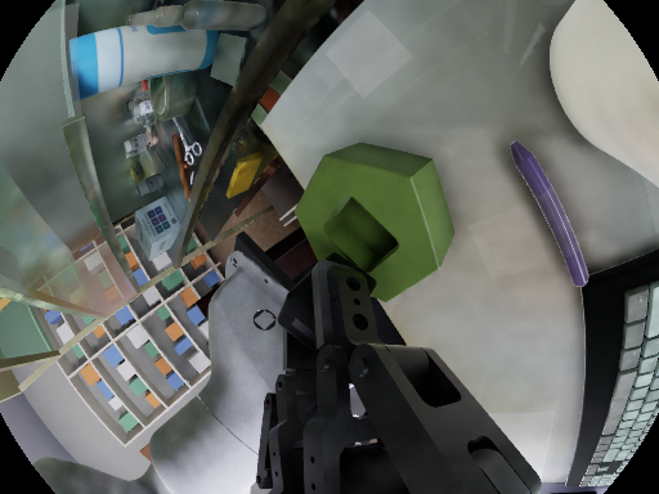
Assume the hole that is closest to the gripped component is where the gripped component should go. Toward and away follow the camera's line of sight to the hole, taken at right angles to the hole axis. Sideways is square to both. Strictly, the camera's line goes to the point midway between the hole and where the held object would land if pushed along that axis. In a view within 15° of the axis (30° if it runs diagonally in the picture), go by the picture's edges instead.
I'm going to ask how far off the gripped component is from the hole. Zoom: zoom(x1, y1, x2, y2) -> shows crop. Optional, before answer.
zoom(220, 80, 480, 340)
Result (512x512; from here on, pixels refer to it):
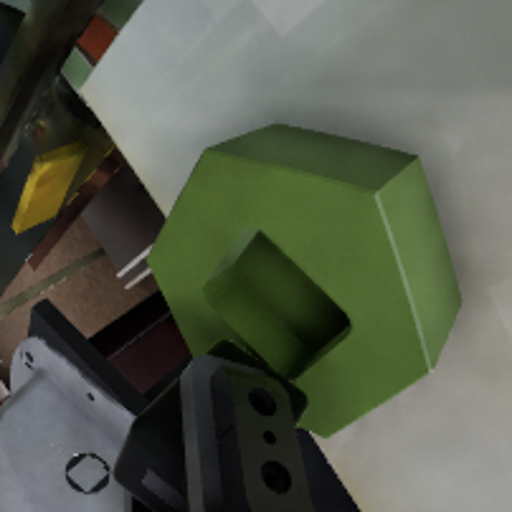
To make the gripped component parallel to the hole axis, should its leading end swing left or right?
right
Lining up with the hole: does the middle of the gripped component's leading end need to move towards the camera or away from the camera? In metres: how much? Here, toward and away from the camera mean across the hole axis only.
towards, 0.0214 m
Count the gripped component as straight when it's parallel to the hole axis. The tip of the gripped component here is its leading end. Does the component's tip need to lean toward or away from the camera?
It needs to lean toward the camera.
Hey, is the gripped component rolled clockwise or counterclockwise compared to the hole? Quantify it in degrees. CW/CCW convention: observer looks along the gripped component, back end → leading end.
counterclockwise, 10°
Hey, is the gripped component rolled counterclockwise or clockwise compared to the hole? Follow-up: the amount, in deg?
counterclockwise, 10°
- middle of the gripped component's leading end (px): [251, 391]
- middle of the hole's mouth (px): [271, 308]
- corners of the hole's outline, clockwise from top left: [249, 219], [359, 326], [289, 384], [198, 293]
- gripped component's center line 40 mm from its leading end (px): [172, 488]
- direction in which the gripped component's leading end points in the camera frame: [0.46, -0.42, 0.78]
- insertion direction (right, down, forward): [0.58, -0.49, 0.65]
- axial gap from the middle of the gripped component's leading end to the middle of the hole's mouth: 0.0057 m
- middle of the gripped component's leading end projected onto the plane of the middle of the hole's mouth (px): [262, 379]
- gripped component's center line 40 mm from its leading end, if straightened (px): [154, 492]
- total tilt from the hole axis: 11°
